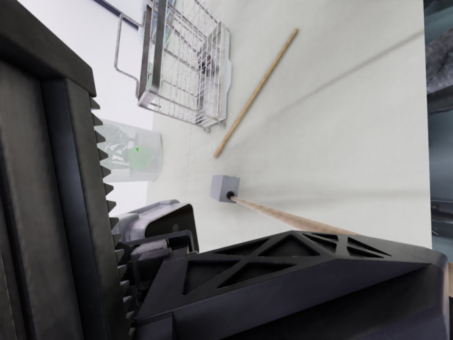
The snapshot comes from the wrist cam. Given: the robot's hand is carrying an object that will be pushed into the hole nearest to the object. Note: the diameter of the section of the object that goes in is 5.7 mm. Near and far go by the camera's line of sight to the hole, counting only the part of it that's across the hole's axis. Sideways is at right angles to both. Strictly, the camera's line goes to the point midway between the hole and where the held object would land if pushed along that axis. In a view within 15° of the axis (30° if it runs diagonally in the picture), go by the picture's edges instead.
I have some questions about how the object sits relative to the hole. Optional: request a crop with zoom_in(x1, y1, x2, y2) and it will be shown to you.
zoom_in(170, 150, 270, 250)
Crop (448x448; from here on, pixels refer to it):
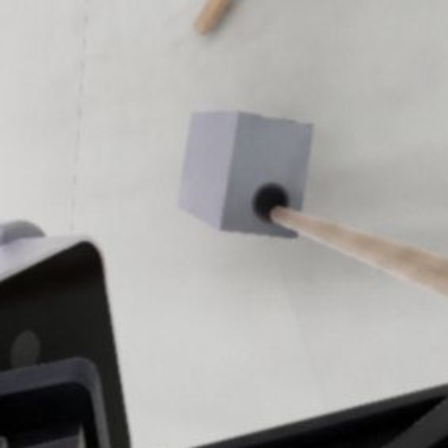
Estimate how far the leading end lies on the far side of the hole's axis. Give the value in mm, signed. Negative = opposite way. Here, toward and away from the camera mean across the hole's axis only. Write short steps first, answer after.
Leading end at (277, 214), hole at (271, 202)
Gap along the axis ≈ 3.5 mm
Pushed straight in, it lands at (273, 212)
Its miss has a component of 5.1 px away from the camera
Scale that way ≈ 3.01 px/mm
Offset = 5.1 / 3.01 = 1.7 mm
Answer: 1.7
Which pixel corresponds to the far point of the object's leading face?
(284, 216)
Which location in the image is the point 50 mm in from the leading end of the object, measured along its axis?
(359, 244)
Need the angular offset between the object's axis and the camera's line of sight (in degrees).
23°
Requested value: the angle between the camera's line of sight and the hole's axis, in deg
23°
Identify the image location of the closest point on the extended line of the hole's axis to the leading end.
(275, 204)
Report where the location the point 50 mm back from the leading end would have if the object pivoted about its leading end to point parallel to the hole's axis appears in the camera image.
(360, 246)
